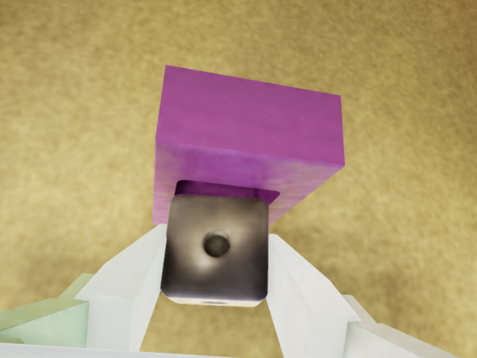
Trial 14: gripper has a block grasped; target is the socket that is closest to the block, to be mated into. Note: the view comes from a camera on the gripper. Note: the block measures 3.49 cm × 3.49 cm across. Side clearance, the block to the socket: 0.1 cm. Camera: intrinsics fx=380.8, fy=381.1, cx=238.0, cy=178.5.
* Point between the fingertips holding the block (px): (216, 253)

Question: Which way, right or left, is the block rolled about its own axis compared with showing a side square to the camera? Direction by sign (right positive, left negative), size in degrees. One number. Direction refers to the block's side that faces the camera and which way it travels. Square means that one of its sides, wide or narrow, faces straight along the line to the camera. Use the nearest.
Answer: -2
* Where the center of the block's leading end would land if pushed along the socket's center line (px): (220, 202)
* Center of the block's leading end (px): (220, 208)
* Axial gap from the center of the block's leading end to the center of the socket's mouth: 2.5 mm

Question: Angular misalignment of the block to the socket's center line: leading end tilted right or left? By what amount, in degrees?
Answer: 0°

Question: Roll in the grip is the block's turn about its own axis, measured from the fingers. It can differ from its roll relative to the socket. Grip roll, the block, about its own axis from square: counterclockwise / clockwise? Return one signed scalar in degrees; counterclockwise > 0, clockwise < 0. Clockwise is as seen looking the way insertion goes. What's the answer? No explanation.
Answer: 4

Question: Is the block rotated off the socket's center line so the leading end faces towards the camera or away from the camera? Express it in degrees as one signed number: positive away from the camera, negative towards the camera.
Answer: 1

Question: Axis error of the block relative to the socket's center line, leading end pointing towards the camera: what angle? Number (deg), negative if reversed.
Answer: -1
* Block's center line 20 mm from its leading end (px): (217, 260)

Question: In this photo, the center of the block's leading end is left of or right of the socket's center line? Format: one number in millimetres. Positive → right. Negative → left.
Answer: -0.5
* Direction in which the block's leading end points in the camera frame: [0.04, -0.93, 0.37]
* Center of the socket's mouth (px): (222, 201)

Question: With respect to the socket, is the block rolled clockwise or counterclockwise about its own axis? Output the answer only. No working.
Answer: Counterclockwise

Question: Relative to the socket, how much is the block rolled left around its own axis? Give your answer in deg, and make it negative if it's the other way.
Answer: 11

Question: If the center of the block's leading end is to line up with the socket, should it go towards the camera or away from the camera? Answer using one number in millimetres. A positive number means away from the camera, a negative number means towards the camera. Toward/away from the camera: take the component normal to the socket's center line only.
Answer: -1.9
